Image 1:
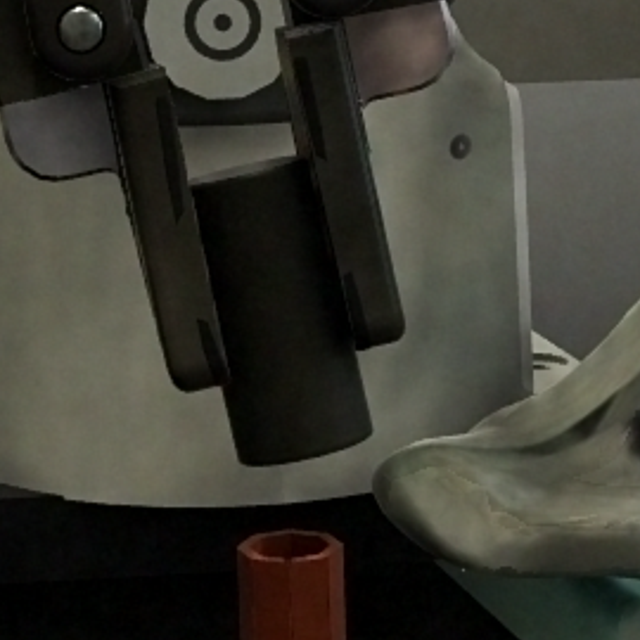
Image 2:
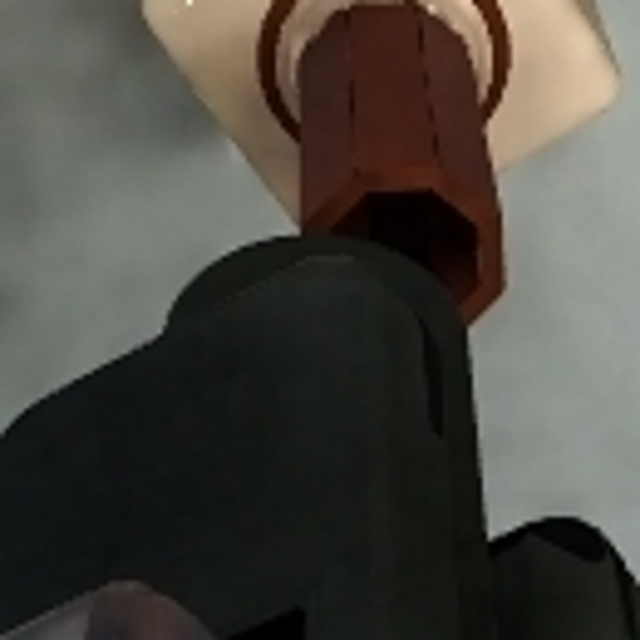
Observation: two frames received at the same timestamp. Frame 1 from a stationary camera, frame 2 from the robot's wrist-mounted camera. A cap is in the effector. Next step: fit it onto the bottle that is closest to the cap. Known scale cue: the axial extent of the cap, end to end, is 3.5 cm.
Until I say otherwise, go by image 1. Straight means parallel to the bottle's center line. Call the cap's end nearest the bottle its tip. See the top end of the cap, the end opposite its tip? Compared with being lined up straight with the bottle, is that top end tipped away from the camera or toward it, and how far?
Away from the camera, 5.8 degrees.

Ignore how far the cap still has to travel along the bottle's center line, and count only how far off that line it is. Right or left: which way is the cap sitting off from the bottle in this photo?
right

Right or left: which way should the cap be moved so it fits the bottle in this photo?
left

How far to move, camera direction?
4.7 mm toward the camera.

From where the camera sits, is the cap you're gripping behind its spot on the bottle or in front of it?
Behind

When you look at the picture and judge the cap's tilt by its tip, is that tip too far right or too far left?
The tip is too far right.
